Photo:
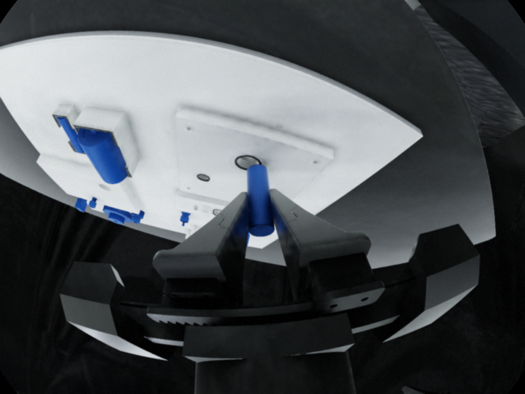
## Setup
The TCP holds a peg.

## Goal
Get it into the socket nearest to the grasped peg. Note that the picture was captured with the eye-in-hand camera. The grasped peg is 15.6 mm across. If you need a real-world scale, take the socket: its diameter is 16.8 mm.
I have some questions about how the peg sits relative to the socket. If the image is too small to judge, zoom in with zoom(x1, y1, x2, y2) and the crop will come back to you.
zoom(180, 150, 310, 280)
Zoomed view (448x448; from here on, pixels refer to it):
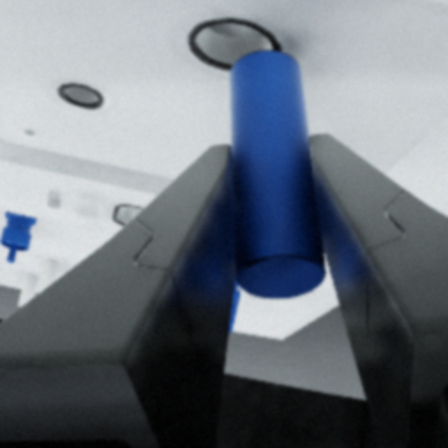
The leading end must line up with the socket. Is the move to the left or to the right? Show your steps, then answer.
Leading end at (265, 74), socket at (234, 46)
Gap along the axis ≈ 7.0 mm
Pushed straight in, it lands at (269, 47)
Its miss has a component of 35.0 px to the right
Scale that way ≈ 4.6 px/mm
Offset = 35.0 / 4.6 = 7.6 mm
Answer: left
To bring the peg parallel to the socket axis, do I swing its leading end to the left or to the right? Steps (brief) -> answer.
Leading end at (265, 74)
30 mm back along its center line: (274, 189)
If it were straight, that would be at (248, 204)
The difference has a component of 22.4 px to the right
At about 5.26 px/mm, that's 22.4 / 5.26 = 4.3 mm
Its tail end leans asin(4.3 / 30) = 8° that way, so its leading end points to the left
Answer: right
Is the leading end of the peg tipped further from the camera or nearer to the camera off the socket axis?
further
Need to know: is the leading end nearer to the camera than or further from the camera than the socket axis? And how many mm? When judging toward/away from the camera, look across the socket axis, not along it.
nearer, 1.6 mm
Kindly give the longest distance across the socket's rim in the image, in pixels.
77 px
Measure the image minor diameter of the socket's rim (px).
43 px
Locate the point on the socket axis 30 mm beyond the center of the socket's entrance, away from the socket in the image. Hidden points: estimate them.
(214, 170)
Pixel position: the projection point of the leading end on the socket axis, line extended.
(229, 73)
